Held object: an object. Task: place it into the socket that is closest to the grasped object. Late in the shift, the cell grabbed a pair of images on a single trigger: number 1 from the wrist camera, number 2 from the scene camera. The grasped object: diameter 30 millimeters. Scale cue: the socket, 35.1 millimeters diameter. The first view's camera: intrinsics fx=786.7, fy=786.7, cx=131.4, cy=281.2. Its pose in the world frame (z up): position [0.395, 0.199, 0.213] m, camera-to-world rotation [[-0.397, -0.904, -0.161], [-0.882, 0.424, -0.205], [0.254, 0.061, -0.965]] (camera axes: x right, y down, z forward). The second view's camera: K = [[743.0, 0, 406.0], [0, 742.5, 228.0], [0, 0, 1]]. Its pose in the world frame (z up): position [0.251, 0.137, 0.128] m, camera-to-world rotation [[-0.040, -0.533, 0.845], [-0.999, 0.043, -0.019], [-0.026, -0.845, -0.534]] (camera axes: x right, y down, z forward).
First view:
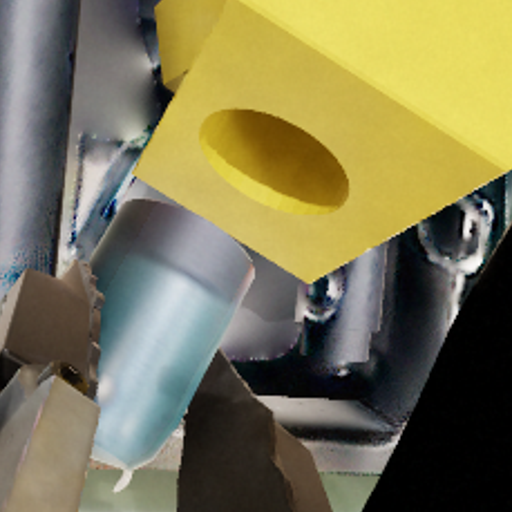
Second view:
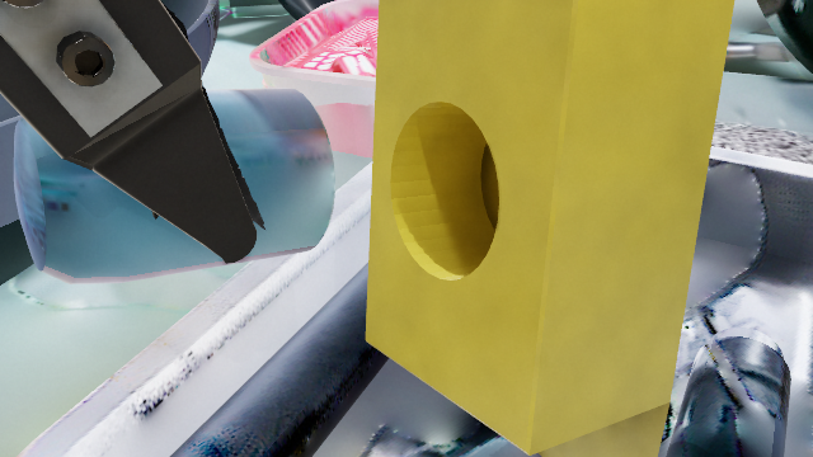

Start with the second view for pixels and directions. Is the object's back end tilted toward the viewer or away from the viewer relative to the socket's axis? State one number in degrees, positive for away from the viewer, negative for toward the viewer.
-1

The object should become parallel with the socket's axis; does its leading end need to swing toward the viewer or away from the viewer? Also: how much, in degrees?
1° toward

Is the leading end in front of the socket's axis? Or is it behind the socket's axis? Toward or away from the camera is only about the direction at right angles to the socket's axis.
behind

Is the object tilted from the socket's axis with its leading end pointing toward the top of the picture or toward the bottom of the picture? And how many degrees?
1° up
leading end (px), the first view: (187, 241)
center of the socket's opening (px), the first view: (271, 165)
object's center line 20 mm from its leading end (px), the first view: (139, 327)
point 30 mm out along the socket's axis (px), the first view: (208, 278)
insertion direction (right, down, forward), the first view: [0.48, -0.82, 0.31]
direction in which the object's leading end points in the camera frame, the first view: [0.47, -0.83, 0.29]
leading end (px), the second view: (295, 170)
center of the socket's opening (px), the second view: (439, 191)
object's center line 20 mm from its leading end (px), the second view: (189, 181)
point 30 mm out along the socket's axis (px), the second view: (302, 205)
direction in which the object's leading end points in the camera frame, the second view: [0.81, -0.13, 0.57]
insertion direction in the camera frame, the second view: [0.82, -0.11, 0.56]
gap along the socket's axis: 27 mm
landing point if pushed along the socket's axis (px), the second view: (417, 161)
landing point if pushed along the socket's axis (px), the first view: (247, 136)
